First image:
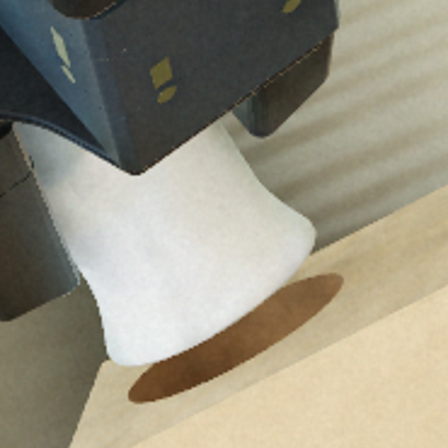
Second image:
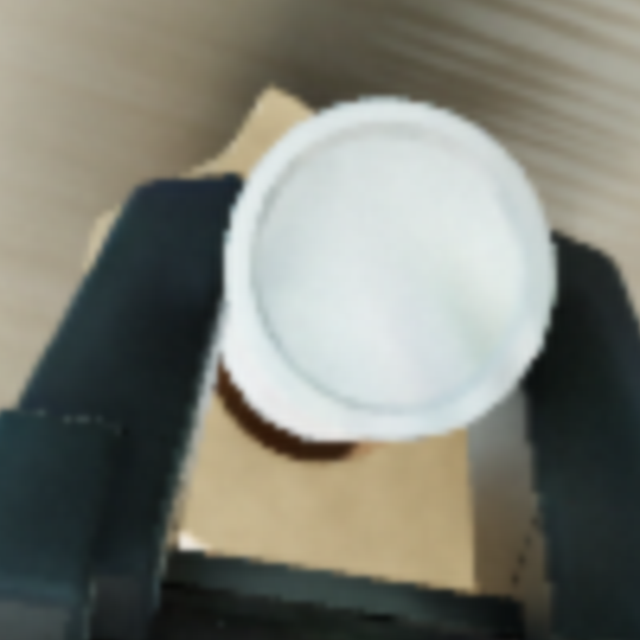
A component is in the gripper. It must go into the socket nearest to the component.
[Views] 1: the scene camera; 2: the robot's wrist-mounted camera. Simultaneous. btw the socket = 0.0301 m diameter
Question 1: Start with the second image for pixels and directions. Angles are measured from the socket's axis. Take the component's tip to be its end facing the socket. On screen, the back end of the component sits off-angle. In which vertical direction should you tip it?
Up
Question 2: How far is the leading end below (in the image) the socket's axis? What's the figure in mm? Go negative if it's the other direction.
-1.8
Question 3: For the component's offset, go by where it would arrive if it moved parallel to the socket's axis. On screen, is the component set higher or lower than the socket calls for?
higher
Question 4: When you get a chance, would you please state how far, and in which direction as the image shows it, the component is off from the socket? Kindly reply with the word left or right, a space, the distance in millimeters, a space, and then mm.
right 0.9 mm
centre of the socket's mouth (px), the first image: [235, 337]
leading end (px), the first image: [214, 295]
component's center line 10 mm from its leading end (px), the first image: [171, 229]
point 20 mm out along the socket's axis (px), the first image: [155, 195]
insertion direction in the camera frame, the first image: [0.48, 0.85, 0.24]
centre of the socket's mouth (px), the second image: [322, 333]
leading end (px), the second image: [336, 312]
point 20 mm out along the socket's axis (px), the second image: [351, 309]
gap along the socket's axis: 5.4 mm
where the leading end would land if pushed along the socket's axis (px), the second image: [329, 318]
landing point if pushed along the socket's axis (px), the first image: [235, 333]
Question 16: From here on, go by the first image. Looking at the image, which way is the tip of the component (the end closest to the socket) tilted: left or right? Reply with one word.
right
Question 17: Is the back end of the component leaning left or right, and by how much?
Left, 3.4°
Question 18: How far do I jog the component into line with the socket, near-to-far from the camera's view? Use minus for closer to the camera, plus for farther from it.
-2.0 mm
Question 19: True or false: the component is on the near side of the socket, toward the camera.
False
